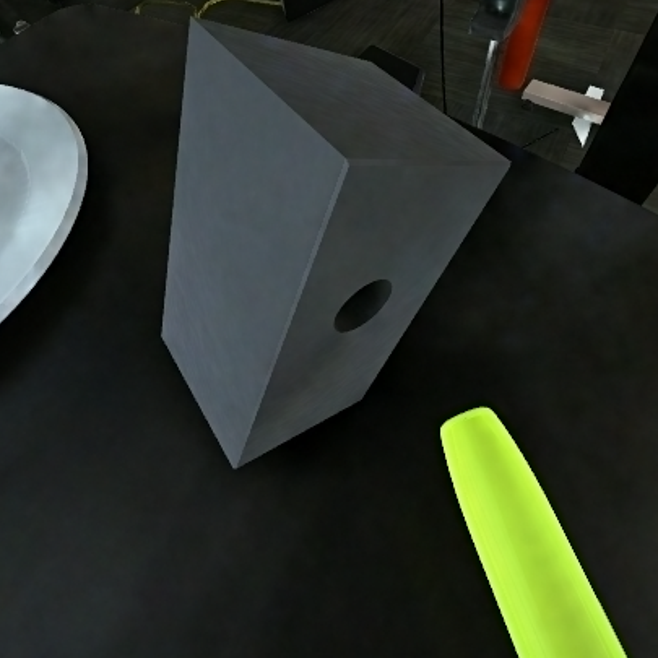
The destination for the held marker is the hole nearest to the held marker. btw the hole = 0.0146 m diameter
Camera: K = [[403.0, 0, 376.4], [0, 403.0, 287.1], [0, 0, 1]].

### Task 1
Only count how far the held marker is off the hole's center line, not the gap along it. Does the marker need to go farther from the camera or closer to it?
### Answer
Farther from the camera, by 4.4 mm.
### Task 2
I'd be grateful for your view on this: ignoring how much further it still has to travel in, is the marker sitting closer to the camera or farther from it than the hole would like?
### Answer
closer
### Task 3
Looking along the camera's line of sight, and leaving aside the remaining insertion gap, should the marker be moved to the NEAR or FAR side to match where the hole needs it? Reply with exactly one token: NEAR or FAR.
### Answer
FAR
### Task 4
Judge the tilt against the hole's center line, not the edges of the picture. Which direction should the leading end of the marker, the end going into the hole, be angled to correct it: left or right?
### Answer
left
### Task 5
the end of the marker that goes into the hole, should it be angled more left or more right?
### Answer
left
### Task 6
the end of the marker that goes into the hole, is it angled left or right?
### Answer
right
